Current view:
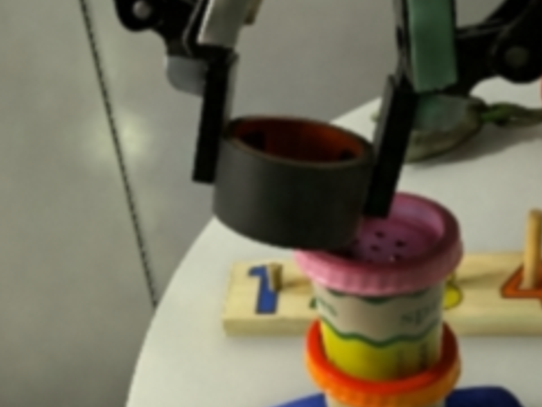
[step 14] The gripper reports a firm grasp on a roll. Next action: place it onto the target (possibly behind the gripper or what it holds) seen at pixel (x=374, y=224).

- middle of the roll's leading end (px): (283, 214)
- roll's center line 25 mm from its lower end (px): (297, 140)
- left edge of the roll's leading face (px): (210, 202)
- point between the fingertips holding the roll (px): (286, 196)
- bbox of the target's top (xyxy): [295, 188, 459, 269]
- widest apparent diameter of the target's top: 165 px
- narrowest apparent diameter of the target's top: 81 px
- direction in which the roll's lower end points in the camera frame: [-0.07, 0.90, 0.42]
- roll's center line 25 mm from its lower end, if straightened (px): (274, 142)
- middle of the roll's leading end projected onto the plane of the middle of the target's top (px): (286, 242)

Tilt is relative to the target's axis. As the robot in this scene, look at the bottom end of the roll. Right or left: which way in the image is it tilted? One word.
left

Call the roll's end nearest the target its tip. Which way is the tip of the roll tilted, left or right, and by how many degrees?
Left, 15 degrees

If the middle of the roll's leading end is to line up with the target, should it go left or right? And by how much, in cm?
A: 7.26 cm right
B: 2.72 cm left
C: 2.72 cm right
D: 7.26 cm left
C

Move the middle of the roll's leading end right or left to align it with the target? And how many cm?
right, 2.72 cm

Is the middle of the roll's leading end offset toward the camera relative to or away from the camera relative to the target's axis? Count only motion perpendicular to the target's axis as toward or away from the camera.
toward

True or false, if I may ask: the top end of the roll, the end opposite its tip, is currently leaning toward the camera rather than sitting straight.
False

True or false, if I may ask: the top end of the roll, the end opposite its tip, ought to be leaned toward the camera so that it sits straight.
True
